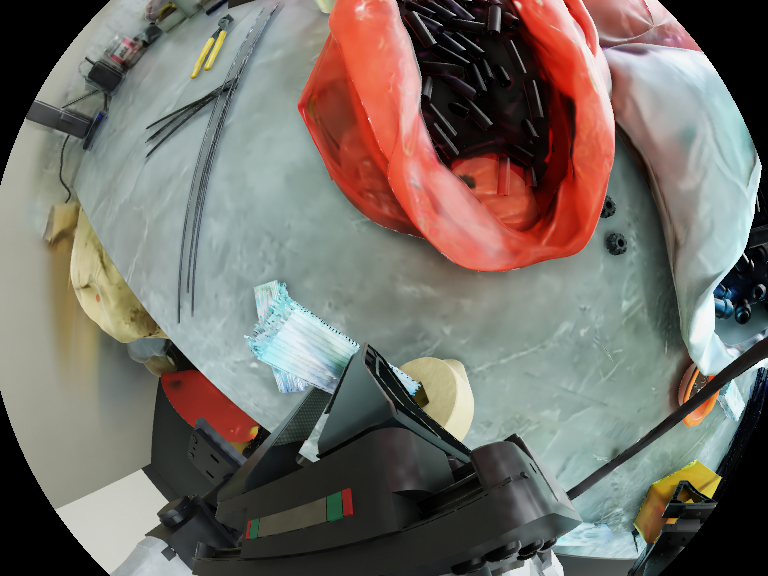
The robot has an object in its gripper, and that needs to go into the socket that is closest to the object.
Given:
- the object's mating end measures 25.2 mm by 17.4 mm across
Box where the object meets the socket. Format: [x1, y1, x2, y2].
[250, 250, 430, 430]
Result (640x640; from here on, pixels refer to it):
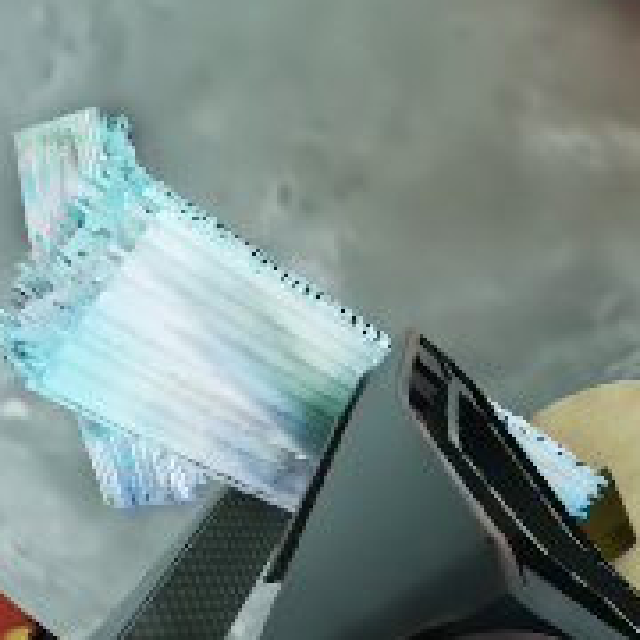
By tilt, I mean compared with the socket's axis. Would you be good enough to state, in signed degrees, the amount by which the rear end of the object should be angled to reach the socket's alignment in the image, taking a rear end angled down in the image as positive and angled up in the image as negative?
-6°
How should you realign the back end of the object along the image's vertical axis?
Tilt it up
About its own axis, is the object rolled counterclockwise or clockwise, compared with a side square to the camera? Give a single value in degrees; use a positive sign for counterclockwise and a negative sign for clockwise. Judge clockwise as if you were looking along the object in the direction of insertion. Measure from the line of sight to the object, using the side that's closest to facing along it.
-12
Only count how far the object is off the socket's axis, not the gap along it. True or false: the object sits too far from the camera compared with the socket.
True
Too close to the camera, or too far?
Too far.
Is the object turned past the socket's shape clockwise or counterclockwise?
counterclockwise
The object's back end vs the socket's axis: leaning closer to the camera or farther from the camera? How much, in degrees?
closer, 13 deg
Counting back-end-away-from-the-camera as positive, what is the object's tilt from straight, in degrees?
-13 degrees
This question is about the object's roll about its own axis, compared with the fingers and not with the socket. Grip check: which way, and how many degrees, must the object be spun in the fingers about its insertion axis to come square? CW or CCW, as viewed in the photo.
CW 23°
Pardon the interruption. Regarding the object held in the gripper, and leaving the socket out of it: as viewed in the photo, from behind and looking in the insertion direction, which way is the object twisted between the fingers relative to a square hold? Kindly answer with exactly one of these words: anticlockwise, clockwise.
anticlockwise
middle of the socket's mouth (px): [560, 546]
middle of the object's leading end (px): [541, 519]
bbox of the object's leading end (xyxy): [480, 446, 601, 600]
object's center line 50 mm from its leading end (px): [348, 422]
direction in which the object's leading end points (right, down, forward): [0.57, 0.54, 0.62]
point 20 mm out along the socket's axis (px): [486, 493]
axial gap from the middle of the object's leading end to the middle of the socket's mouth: 3 mm
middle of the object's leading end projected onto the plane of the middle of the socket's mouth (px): [553, 527]
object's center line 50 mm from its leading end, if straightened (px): [334, 362]
